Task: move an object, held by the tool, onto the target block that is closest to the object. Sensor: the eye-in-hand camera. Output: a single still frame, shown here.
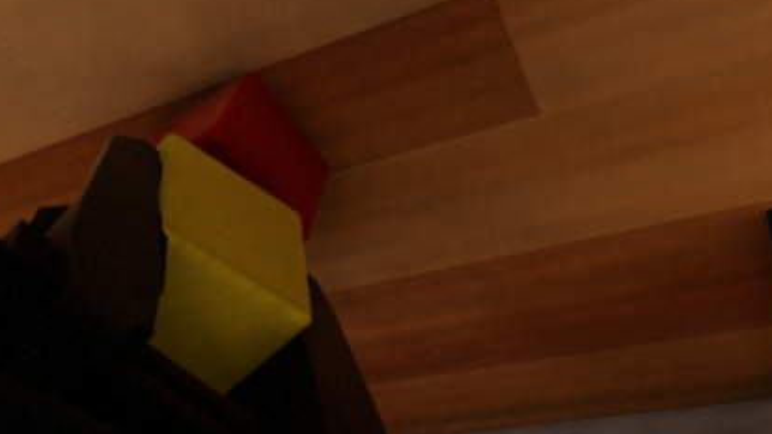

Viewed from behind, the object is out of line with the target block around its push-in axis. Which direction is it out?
Counterclockwise
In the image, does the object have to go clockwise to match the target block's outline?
Yes.
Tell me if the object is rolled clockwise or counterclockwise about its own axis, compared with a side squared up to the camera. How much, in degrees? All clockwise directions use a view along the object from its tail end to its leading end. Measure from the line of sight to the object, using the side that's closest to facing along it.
Clockwise, 35 degrees
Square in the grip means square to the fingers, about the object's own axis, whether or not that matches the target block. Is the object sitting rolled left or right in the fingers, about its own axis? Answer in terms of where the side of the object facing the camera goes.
Left
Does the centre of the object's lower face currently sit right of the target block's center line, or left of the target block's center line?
Left
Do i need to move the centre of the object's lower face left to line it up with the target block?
No
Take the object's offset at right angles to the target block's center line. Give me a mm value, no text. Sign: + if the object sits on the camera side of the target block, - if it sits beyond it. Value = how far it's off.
7
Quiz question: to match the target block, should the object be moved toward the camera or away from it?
Away from it
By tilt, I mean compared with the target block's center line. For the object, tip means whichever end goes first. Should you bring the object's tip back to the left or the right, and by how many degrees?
The right, 14°
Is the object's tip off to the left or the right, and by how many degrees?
The left, 14°
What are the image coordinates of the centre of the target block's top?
(207, 217)
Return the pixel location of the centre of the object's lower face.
(188, 222)
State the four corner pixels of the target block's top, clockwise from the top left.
(110, 193), (217, 128), (310, 242), (198, 295)
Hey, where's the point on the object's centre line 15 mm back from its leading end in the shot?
(186, 274)
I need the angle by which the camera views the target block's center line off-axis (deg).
38 degrees
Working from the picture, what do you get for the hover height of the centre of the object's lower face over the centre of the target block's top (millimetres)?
13 mm
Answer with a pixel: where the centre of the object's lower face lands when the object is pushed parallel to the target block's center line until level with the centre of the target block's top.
(206, 187)
